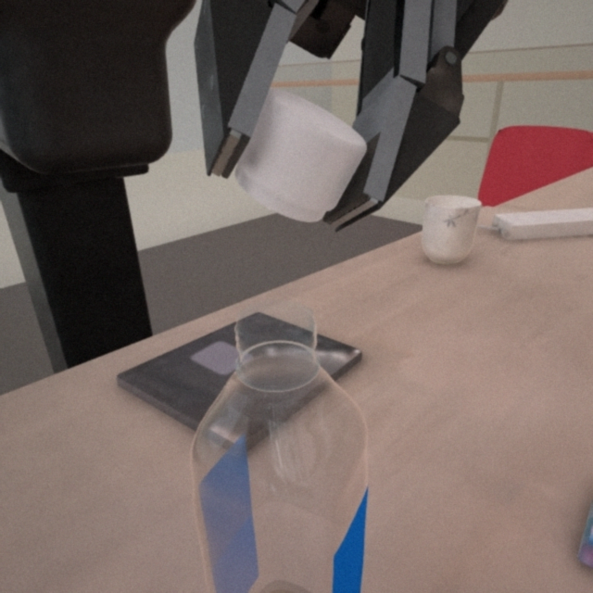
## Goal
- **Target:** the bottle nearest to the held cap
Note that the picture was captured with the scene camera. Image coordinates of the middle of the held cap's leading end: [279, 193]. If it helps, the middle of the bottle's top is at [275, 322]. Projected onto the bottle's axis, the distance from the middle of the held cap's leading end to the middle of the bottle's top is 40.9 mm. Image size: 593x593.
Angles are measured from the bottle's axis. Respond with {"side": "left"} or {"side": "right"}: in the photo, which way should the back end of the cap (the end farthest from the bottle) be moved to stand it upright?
{"side": "left"}

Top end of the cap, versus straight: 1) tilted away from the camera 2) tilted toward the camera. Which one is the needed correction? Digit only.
1

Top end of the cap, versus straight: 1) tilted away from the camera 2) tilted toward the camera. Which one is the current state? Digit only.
2

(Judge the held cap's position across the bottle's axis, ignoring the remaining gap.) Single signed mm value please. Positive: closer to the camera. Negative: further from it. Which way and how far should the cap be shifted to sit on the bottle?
4.6

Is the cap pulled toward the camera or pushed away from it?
pushed

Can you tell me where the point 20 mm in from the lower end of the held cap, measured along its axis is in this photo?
[311, 131]

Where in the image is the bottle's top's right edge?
[316, 320]

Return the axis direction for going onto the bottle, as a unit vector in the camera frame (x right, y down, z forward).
[0.02, 0.90, 0.43]

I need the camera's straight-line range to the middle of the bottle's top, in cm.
14.6 cm

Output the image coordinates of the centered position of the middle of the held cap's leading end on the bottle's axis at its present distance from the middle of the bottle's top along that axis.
[269, 197]
